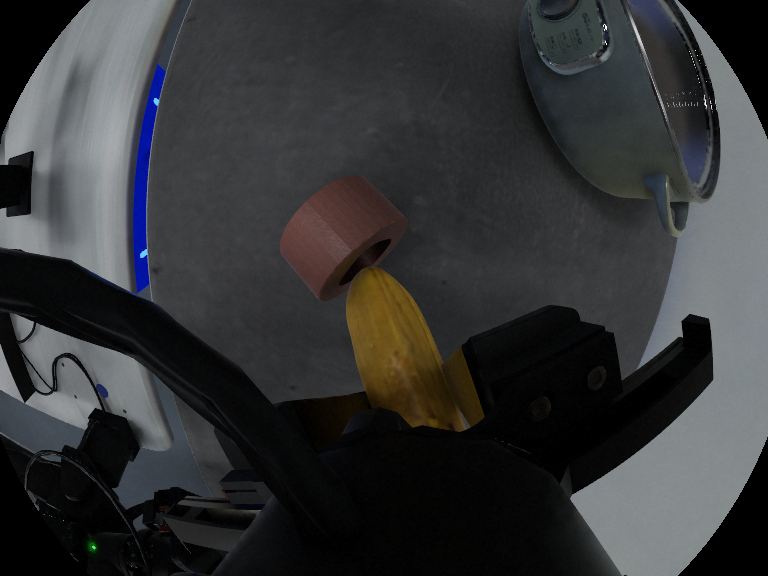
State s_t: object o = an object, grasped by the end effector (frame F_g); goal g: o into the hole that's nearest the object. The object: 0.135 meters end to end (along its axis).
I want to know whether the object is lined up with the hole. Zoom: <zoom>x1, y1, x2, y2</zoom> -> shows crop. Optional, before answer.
<zoom>300, 180, 560, 440</zoom>
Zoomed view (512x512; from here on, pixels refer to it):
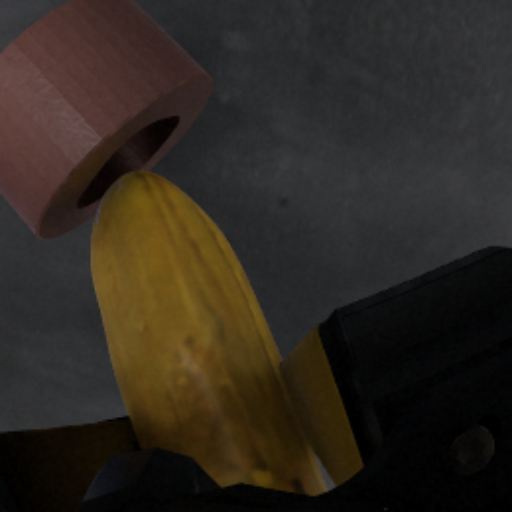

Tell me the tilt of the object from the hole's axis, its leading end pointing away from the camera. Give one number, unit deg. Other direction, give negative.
10

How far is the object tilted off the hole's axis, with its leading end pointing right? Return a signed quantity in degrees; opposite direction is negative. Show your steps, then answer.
Leading end at [125, 175]
50 mm back along its center line: [200, 368]
If it were straight, that would be at [263, 325]
The difference has a component of 72.7 px left
At about 4.23 px/mm, that's 72.7 / 4.23 = 17.2 mm
Its rear end leans asin(17.2 / 50) = 20° that way, so its leading end points right
Answer: 20

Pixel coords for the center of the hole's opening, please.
[128, 161]

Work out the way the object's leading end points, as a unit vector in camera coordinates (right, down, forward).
[-0.36, -0.90, 0.25]

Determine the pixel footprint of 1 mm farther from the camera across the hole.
0.8

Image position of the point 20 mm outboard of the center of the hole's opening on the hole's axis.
[181, 218]

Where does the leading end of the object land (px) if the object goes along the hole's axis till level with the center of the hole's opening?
[117, 166]
